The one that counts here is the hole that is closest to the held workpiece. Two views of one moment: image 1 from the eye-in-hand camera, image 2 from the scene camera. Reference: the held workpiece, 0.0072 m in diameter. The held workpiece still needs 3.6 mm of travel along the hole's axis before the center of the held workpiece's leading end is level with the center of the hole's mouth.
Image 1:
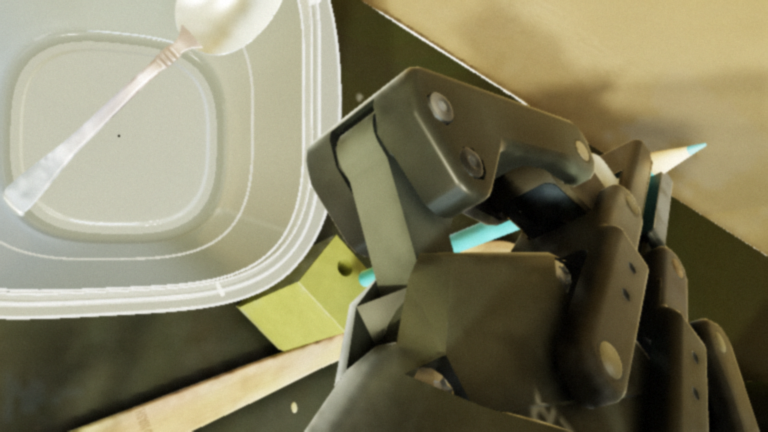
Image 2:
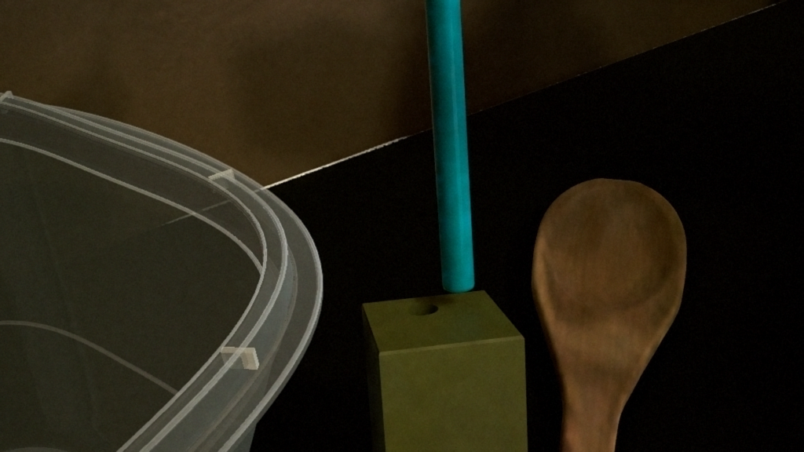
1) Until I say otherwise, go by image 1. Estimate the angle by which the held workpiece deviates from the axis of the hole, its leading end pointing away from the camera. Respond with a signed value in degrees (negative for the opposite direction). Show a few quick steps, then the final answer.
If it were straight, the held workpiece would be seen about 40° from end-on
It's seen about 39° from end-on
Its back end leans 40 - 39 = 1° closer to the camera, so its leading end points farther from the camera
=> 1

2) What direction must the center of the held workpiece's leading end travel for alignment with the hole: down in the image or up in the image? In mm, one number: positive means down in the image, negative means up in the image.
-7.8

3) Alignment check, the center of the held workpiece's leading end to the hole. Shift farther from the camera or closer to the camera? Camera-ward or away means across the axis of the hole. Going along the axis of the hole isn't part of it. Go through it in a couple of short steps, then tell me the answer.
Image 1: leading end at (364, 279), hole at (344, 267)
Image 2: leading end at (458, 289), hole at (421, 309)
Let g be the gap along the axis, d the offset away from image 1's camera, and s the offset downward in image 1
s ≈ 7.8 mm
In image 1 it looks 5.6 mm out along the axis: 0.63 g + 0.78 d - 0.02 s = 5.6
In image 2 it looks 4.1 mm out along the axis: 0.94 g + 0.32 d - 0.09 s = 4.1
Solving: g = 3.6 mm, d = 4.5 mm
=> Closer
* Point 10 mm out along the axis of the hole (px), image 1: (358, 261)
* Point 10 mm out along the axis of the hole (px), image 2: (418, 267)
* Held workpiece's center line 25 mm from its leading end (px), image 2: (452, 180)
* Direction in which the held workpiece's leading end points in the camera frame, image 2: [0.07, 0.96, 0.26]
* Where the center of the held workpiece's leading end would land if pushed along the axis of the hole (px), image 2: (459, 304)
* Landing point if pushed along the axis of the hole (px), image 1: (358, 281)
